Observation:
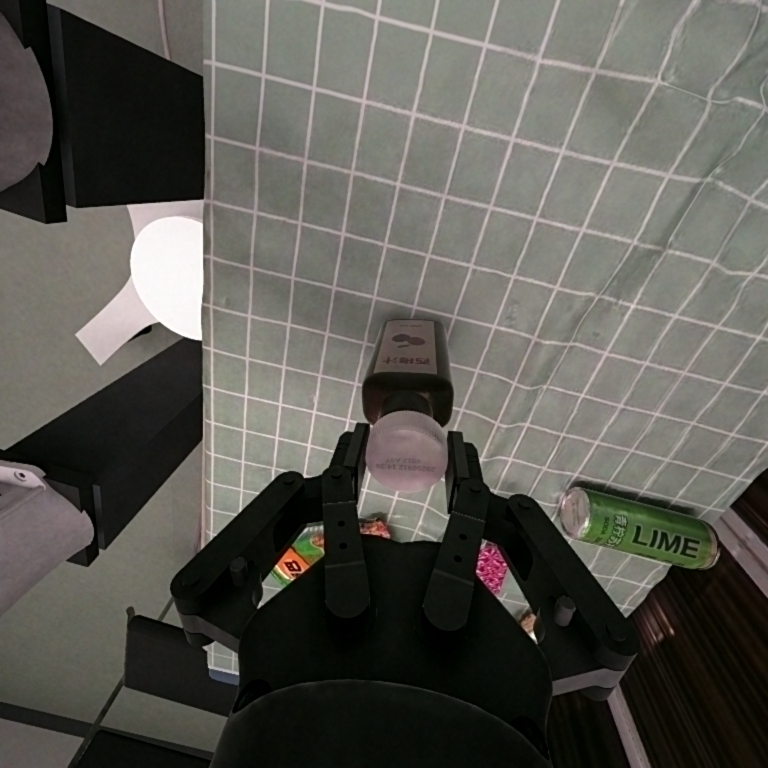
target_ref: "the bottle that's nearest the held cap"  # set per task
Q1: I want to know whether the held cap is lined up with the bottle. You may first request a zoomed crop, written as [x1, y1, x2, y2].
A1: [290, 290, 460, 460]
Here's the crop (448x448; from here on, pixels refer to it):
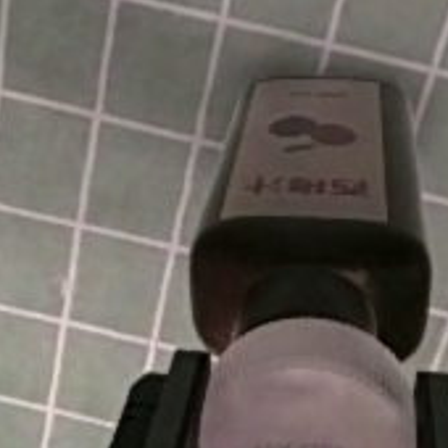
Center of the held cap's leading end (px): (309, 405)
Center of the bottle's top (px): (301, 377)
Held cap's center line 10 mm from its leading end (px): (306, 436)
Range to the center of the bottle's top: 22.7 cm
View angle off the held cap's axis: 37°
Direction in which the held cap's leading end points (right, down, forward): [0.10, -0.46, 0.88]
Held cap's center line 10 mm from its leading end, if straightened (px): (306, 436)
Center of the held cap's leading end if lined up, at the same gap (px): (295, 443)
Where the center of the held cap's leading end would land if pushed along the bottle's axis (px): (314, 341)

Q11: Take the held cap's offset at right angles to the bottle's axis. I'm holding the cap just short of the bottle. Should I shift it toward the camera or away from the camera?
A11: I should shift it away from the camera.

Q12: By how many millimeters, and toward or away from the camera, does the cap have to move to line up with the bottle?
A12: 10.0 mm away from the camera.

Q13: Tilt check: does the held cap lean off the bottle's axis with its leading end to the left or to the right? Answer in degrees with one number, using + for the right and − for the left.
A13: 0
